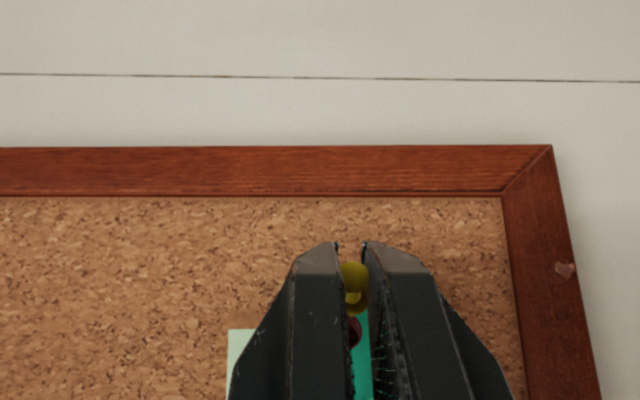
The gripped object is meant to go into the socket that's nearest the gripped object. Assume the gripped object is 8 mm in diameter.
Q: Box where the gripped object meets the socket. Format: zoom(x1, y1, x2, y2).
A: zoom(300, 260, 410, 370)
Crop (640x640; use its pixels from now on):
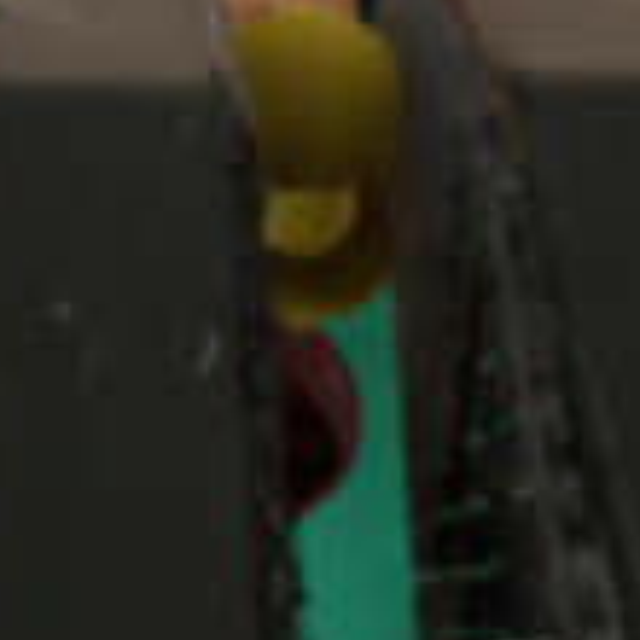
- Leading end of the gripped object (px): [297, 333]
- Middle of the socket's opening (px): [250, 414]
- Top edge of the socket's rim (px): [248, 313]
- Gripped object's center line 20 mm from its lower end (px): [305, 133]
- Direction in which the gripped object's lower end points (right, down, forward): [0.04, 0.56, 0.83]
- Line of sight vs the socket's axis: 9°
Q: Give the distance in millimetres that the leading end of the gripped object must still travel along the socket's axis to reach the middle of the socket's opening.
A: Unclear when looking along the axis: roughly 0 to 10 mm. A side view would help.
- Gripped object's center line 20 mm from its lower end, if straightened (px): [303, 225]
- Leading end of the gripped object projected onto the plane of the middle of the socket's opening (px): [296, 355]
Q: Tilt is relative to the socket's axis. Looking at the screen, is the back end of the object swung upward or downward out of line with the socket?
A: upward
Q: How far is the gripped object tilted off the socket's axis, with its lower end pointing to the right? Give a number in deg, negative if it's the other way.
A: -1
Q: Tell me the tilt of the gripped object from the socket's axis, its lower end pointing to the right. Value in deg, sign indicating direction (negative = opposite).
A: -1
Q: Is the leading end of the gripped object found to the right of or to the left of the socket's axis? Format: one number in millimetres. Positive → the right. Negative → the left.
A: 2.1
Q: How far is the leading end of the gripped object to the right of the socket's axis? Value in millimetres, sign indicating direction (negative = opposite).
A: 2.1
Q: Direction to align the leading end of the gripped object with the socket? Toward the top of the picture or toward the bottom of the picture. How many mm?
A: Down, 2.5 mm
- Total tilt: 10°
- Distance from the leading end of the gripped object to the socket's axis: 3.2 mm
